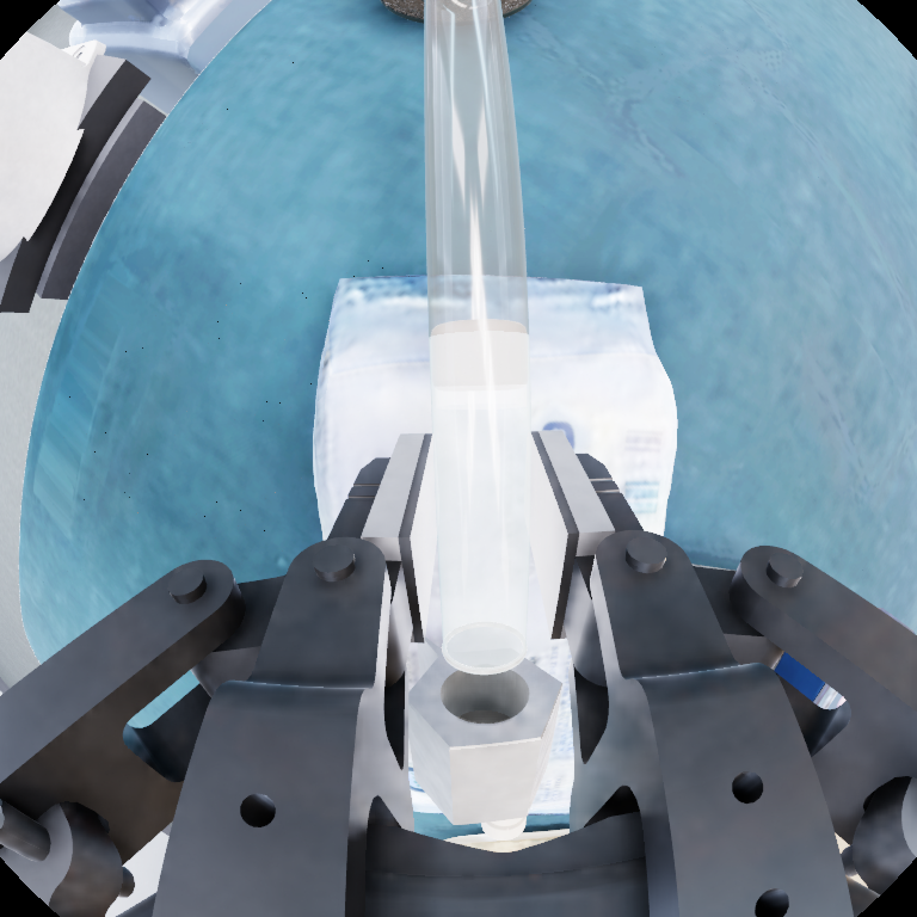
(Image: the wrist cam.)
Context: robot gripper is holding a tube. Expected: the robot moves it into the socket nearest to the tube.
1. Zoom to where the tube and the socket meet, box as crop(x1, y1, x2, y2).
crop(220, 340, 730, 850)
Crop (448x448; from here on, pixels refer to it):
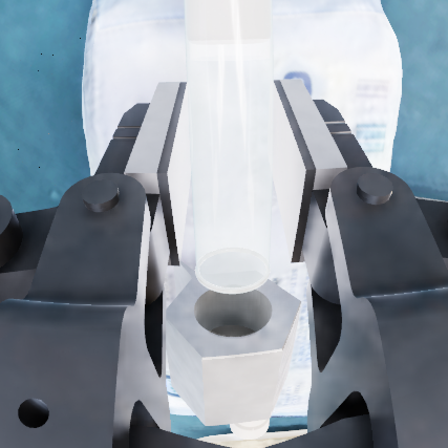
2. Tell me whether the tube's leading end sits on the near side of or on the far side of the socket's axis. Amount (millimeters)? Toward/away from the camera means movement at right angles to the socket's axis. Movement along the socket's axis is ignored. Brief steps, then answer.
Leading end at (232, 270), socket at (233, 309)
Gap along the axis ≈ 13.3 mm
Pushed straight in, it lands at (232, 304)
Its miss has a component of 4.6 px to the far side
Scale that way ≈ 2.27 px/mm
Offset = 4.6 / 2.27 = 2.0 mm
Final answer: far side, 2.0 mm
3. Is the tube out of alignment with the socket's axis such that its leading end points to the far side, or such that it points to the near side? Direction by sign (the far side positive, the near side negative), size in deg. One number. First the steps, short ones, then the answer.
If it were straight, the tube would be seen about 51° from end-on
It's seen about 53° from end-on
Its rear end leans 53 - 51 = 2° to the far side, so its leading end points to the near side
Final answer: -2
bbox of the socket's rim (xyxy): [193, 284, 272, 337]
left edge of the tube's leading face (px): (195, 270)
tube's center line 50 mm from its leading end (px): (230, 90)
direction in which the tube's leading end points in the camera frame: [0.03, 0.98, 0.19]
